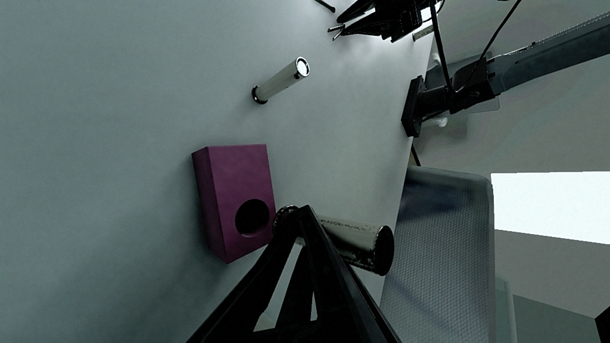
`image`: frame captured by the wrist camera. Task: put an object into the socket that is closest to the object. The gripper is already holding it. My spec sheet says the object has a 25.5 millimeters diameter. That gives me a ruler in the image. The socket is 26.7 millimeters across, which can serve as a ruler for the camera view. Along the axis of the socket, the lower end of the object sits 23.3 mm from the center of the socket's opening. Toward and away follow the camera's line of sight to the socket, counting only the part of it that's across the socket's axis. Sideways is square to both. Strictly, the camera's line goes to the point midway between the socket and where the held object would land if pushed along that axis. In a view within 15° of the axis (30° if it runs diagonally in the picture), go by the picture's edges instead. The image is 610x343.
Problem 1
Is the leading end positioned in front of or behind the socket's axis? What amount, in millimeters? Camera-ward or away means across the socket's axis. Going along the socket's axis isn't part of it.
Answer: 12.6 mm behind
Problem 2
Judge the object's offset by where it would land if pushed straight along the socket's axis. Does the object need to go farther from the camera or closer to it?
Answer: Closer to the camera, by 12.6 mm.
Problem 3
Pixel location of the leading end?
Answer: (287, 224)
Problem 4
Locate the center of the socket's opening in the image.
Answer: (253, 217)
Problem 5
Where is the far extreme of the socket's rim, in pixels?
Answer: (268, 221)
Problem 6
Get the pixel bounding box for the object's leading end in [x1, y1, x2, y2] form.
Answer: [271, 204, 301, 244]
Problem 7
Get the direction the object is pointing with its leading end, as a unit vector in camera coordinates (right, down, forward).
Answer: [-0.69, 0.04, 0.72]
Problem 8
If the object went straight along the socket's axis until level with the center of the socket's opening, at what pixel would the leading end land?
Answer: (268, 218)
